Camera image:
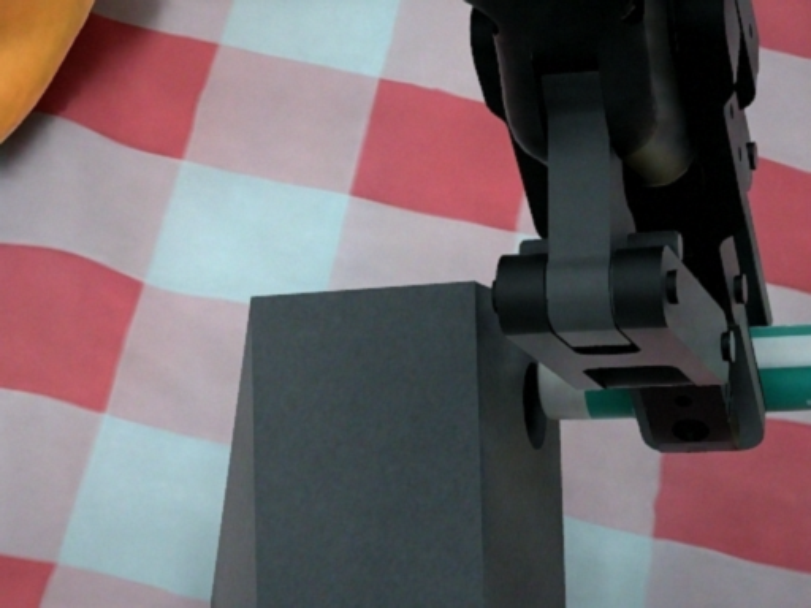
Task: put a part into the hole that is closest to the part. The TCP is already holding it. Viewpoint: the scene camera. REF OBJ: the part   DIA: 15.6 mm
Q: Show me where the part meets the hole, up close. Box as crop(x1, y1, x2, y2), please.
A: crop(381, 80, 811, 510)
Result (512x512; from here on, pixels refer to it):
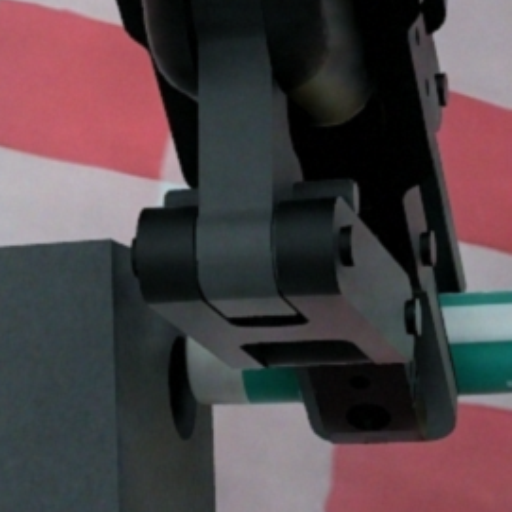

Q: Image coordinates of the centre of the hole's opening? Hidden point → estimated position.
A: (182, 388)

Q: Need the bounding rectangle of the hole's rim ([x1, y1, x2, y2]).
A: [168, 335, 196, 440]

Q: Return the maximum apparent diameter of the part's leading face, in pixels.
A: 94

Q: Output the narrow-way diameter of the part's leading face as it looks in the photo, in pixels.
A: 21

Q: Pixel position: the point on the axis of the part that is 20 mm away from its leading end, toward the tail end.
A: (321, 351)

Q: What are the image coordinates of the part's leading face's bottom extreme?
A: (197, 404)

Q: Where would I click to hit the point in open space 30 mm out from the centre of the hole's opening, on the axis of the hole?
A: (373, 377)

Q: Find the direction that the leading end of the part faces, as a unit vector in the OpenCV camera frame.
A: [-0.96, 0.06, 0.28]

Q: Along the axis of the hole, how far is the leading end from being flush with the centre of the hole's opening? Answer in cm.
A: 0.22 cm

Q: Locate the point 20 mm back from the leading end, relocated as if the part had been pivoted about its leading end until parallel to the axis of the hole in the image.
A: (321, 350)

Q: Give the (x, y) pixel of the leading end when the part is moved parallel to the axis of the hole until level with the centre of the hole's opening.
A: (180, 358)

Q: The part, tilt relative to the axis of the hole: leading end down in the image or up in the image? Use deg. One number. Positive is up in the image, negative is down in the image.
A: 1
